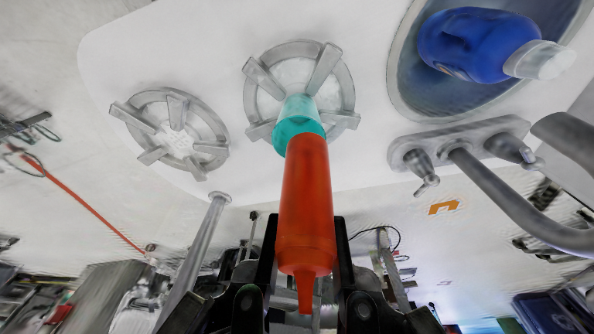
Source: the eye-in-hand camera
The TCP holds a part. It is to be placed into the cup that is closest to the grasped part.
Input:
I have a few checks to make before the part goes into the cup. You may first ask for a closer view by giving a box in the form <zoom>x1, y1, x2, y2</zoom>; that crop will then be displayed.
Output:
<zoom>110, 50, 390, 330</zoom>
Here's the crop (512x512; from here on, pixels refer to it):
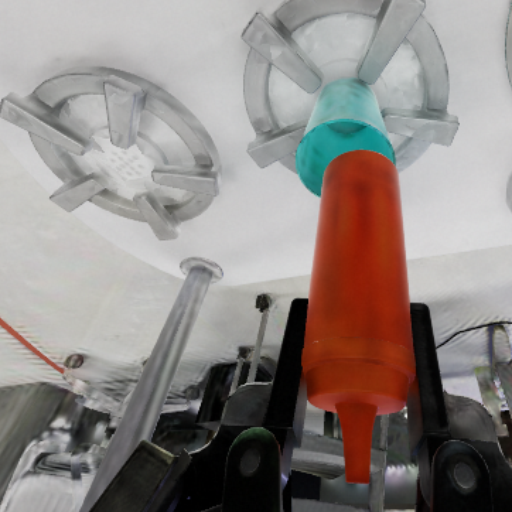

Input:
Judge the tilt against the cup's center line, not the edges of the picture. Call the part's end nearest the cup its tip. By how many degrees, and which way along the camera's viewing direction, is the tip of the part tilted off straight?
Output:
3.6° toward the camera
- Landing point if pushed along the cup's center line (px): (360, 171)

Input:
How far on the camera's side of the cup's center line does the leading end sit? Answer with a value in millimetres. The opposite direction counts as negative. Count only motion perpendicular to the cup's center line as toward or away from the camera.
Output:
-3.0

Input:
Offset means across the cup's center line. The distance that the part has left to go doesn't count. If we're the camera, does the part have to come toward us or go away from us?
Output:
toward us
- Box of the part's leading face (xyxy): [323, 148, 399, 206]
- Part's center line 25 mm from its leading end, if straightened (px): (361, 215)
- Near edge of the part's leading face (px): (361, 148)
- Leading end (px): (361, 179)
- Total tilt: 3.9°
